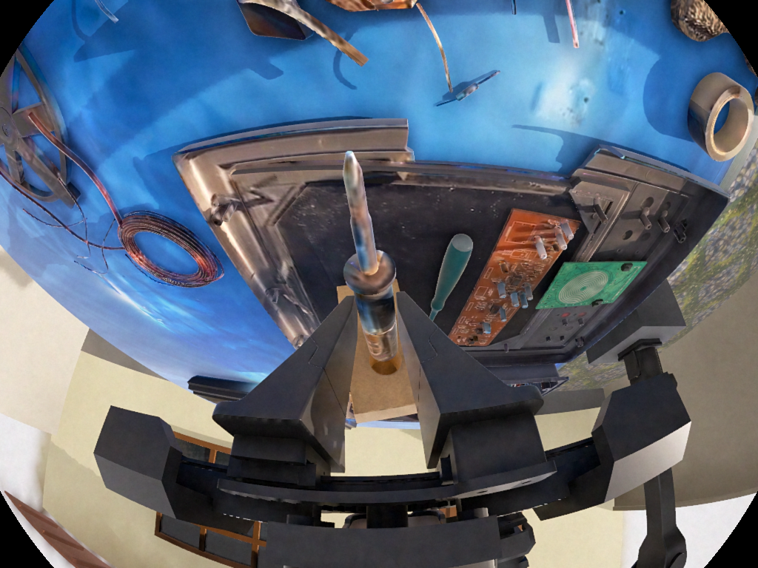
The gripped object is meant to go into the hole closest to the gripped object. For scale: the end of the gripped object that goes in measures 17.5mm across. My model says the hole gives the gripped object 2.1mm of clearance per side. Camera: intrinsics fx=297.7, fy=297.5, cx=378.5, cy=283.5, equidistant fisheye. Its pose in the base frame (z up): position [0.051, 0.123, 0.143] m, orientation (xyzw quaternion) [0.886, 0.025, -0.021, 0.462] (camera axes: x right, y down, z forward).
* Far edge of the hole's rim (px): (387, 344)
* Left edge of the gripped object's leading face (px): (369, 347)
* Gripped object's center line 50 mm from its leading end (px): (376, 309)
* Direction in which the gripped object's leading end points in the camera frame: [0.08, 0.56, 0.83]
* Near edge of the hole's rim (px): (383, 375)
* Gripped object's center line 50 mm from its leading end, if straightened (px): (388, 307)
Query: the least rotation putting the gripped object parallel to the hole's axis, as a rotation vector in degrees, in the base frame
[-1, 0, -6]
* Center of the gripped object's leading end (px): (383, 349)
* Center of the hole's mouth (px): (385, 359)
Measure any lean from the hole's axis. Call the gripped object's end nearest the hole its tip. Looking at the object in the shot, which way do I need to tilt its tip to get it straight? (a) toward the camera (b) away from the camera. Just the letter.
a
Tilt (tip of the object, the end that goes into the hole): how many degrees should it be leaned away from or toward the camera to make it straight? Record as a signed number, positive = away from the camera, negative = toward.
-2°
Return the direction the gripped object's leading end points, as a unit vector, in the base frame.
[0.10, -0.99, -0.02]
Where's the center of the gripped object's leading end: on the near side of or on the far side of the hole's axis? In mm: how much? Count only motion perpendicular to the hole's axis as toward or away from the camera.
Near side, 0.4 mm
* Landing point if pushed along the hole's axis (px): (382, 359)
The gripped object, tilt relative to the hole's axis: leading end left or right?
Right
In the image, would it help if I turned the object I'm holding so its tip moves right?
No
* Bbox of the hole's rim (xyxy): [369, 344, 401, 375]
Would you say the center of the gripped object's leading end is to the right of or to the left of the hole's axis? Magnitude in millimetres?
Left, 1.9 mm
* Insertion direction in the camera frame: [-0.03, 0.57, 0.82]
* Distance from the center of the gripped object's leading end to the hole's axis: 1.9 mm
